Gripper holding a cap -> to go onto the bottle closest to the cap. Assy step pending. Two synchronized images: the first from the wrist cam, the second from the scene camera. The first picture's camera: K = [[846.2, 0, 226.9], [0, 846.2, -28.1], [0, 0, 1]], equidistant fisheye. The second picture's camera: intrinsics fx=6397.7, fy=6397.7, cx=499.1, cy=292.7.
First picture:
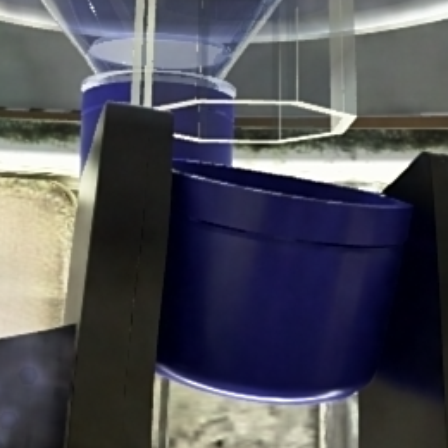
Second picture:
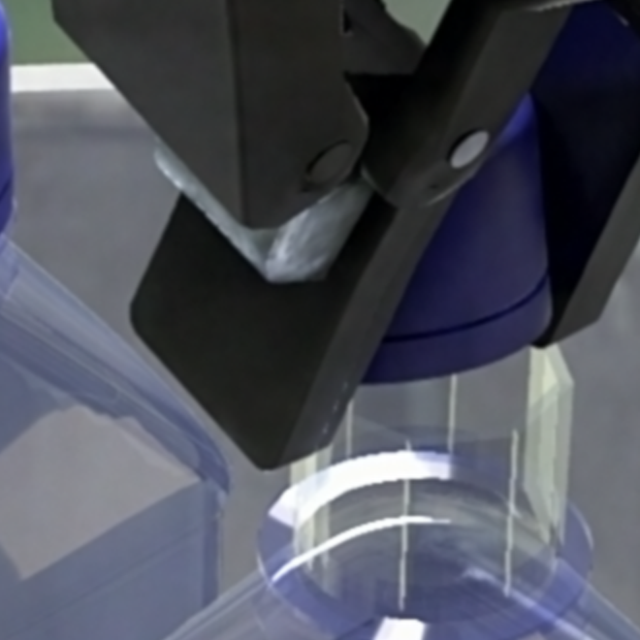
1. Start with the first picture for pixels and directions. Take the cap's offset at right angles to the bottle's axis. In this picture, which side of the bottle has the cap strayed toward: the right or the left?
It has strayed toward the right.
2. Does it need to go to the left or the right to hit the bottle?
left
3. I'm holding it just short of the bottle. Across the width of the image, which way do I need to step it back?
To the left.
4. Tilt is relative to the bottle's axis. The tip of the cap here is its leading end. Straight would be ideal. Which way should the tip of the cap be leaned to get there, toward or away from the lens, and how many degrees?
Away from the lens, 12°
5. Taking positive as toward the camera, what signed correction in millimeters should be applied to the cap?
+3.7 mm
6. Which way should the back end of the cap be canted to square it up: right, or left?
It should be canted right.
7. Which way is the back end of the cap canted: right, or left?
It's canted left.
